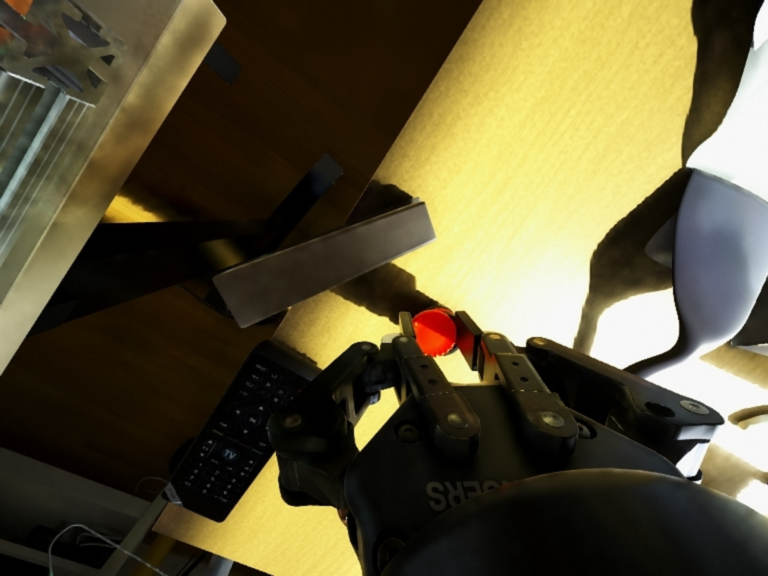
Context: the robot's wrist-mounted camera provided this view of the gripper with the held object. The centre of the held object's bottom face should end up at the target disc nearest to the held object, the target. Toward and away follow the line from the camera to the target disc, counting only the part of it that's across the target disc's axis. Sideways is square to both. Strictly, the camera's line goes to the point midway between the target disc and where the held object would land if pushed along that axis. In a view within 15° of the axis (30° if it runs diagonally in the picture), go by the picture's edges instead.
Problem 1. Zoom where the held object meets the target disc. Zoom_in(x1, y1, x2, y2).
zoom_in(390, 260, 510, 380)
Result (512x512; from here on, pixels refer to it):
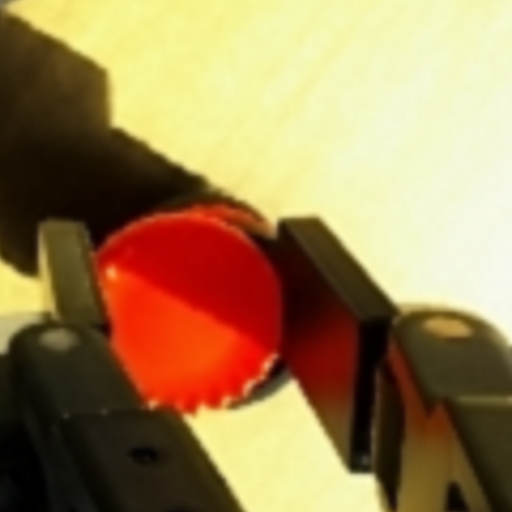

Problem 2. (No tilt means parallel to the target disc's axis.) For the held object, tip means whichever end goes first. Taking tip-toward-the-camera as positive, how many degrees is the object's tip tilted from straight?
-4 degrees

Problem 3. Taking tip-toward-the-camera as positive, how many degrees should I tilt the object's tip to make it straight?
4 degrees

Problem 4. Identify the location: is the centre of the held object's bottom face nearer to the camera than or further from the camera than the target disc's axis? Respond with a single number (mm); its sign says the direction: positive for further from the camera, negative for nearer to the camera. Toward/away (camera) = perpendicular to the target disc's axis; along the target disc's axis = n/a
-8

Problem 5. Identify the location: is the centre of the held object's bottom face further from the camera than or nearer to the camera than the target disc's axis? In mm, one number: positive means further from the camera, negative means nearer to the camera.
-8
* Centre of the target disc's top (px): x=223, y=324
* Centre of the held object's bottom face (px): x=174, y=307
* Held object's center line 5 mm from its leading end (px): x=180, y=319
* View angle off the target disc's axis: 30 degrees
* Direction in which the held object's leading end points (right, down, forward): [-0.01, -0.21, 0.98]
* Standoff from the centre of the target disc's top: 3 mm
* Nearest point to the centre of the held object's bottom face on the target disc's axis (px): x=228, y=331
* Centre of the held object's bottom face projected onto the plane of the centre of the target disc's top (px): x=171, y=300
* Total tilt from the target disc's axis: 4 degrees
